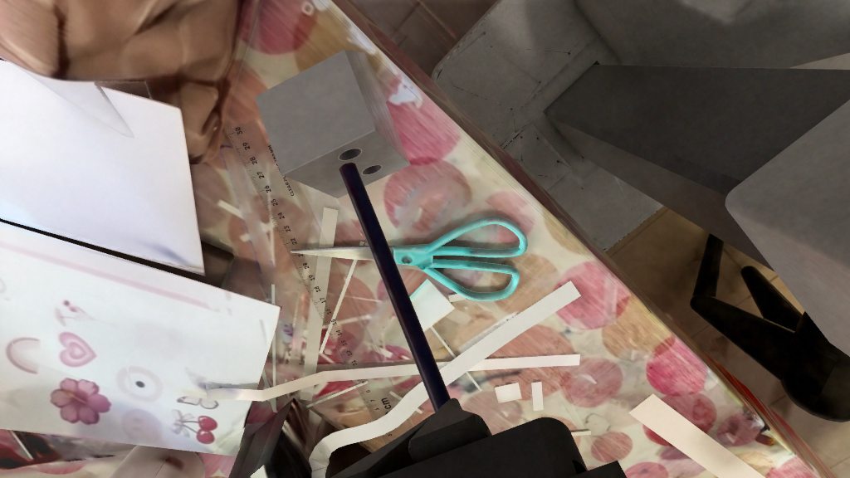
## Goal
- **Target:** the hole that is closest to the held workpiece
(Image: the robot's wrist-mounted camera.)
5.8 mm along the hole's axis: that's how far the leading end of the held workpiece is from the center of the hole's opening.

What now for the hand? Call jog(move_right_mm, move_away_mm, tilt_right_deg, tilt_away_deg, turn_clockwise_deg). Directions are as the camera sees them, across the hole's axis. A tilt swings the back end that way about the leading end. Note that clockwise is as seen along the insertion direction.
jog(3.4, 1.8, -1, 1, 0)
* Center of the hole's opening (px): (350,154)
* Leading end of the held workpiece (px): (346,166)
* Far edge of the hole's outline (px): (351,158)
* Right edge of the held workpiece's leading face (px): (355,163)
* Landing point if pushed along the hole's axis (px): (342,155)
